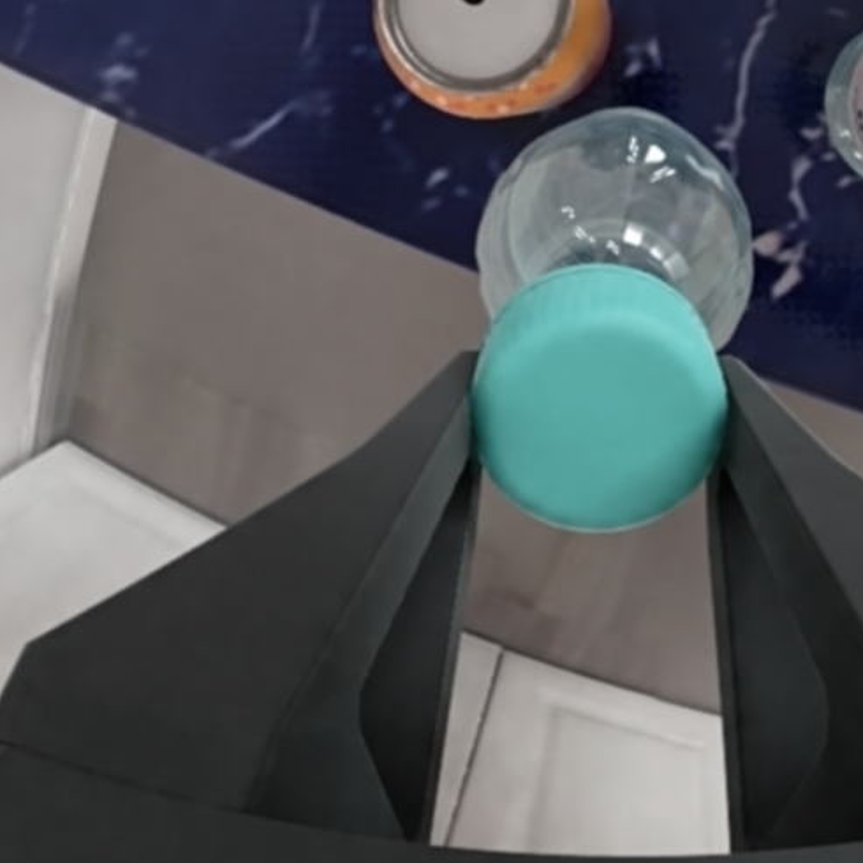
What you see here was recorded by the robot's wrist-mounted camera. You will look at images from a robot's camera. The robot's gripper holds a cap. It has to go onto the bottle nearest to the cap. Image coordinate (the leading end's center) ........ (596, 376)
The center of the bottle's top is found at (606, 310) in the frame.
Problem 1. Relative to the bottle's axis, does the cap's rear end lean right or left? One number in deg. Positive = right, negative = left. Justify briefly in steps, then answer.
Leading end at (596, 376)
10 mm back along its center line: (598, 406)
If it were straight, that would be at (592, 401)
The difference has a component of 5.7 px right
At about 8.2 px/mm, that's 5.7 / 8.2 = 0.7 mm
Its rear end leans asin(0.7 / 10) = 4° that way, so its leading end points left
Answer: 4
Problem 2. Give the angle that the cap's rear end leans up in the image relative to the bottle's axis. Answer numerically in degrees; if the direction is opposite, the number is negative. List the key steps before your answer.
Leading end at (596, 376)
10 mm back along its center line: (598, 406)
If it were straight, that would be at (592, 401)
The difference has a component of 5.0 px down in the image
At about 7.59 px/mm, that's 5.0 / 7.59 = 0.7 mm
Its rear end leans asin(0.7 / 10) = 4° that way, so its leading end points up in the image
Answer: -4
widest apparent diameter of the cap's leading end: 235 px
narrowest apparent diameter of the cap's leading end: 214 px
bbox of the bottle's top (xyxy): [514, 218, 698, 396]
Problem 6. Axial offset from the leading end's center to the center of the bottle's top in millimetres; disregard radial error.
Hard to tell when looking along the axis: roughly 31 to 47 mm. A look from the side would help.
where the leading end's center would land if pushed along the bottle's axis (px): (607, 310)
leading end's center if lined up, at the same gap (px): (595, 375)
